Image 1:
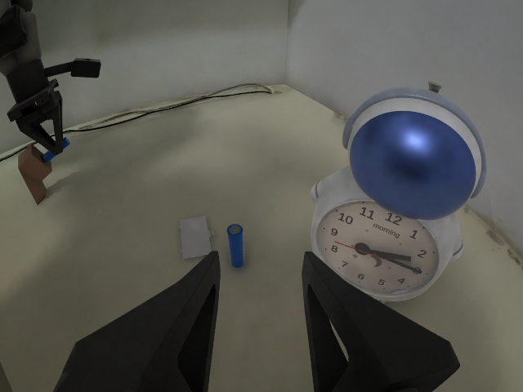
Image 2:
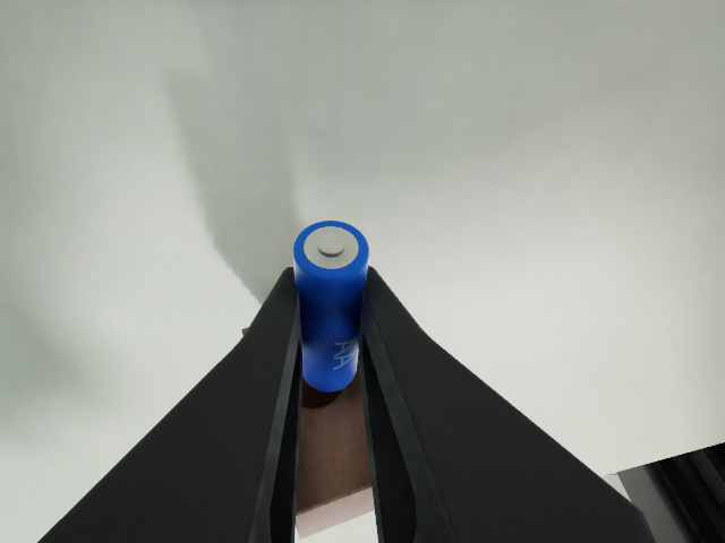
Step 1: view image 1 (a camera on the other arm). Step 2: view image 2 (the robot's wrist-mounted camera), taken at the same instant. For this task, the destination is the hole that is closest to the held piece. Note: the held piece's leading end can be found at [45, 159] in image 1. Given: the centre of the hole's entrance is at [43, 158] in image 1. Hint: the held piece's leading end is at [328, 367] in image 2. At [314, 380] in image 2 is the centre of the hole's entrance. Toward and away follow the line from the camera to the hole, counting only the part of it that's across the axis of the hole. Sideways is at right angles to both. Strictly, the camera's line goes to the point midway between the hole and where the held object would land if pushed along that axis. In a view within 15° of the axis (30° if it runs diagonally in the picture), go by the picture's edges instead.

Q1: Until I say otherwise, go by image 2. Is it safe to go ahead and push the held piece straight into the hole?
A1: No. Move the held piece 4 mm left and 2 mm closer to the camera. Then slide it straight in.
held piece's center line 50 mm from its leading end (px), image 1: [68, 140]
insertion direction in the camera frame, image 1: [-0.79, 0.58, -0.19]
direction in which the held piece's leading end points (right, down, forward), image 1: [-0.80, 0.55, -0.22]
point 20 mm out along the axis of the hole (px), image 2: [312, 345]
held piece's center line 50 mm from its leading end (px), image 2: [331, 244]
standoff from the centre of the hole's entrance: 4 mm
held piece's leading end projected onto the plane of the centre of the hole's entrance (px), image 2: [328, 373]
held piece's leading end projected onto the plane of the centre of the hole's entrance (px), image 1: [43, 160]
